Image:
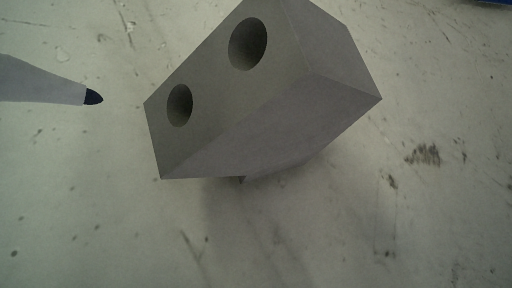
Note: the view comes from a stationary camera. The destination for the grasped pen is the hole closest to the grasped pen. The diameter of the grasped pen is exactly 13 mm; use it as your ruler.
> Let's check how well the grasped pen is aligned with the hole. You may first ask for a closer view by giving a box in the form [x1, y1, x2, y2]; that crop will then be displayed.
[0, 0, 270, 270]
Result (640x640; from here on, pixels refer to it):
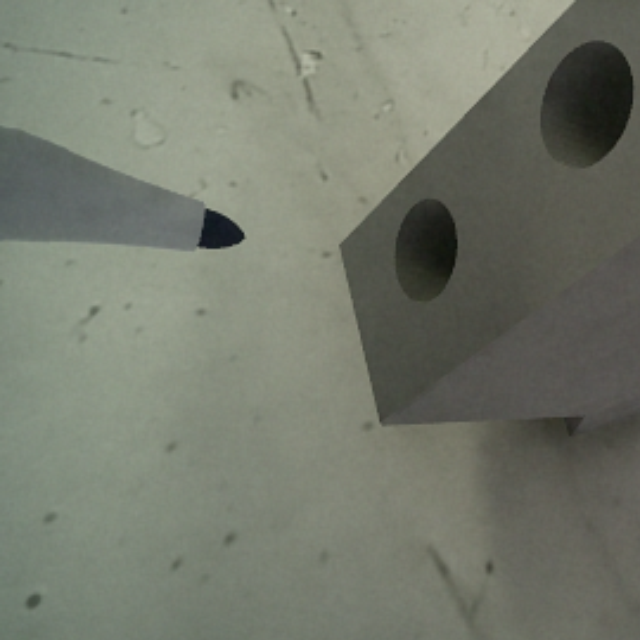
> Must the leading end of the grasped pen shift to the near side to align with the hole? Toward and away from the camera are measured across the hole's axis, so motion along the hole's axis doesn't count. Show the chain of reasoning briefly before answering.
Leading end at [246, 237], hole at [424, 250]
Gap along the axis ≈ 26.7 mm
Pushed straight in, it lands at [431, 263]
Its miss has a component of 7.9 px to the near side
Scale that way ≈ 4.07 px/mm
Offset = 7.9 / 4.07 = 1.9 mm
Answer: no
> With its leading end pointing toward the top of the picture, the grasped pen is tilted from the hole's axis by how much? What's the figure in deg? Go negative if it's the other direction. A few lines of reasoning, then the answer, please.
Leading end at [246, 237]
20 mm back along its center line: [42, 192]
If it were straight, that would be at [45, 210]
The difference has a component of 17.1 px toward the top of the picture
At about 9.77 px/mm, that's 17.1 / 9.77 = 1.8 mm
Its rear end leans asin(1.8 / 20) = 5° that way, so its leading end points toward the bottom of the picture
Answer: -5
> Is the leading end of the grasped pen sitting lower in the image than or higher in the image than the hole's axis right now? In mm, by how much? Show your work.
Leading end at [246, 237], hole at [424, 250]
Gap along the axis ≈ 26.7 mm
Pushed straight in, it lands at [431, 263]
Its miss has a component of 11.4 px toward the bottom of the picture
Scale that way ≈ 6.86 px/mm
Offset = 11.4 / 6.86 = 1.7 mm
Answer: lower, 1.7 mm
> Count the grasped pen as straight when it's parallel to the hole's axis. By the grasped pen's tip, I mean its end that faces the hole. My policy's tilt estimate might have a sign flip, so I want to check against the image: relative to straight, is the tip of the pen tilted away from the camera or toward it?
The tip is tilted toward the camera.
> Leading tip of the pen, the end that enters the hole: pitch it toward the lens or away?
Away
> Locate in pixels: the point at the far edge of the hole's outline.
[395, 246]
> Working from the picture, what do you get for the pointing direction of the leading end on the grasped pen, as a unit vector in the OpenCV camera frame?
[0.81, 0.16, 0.56]
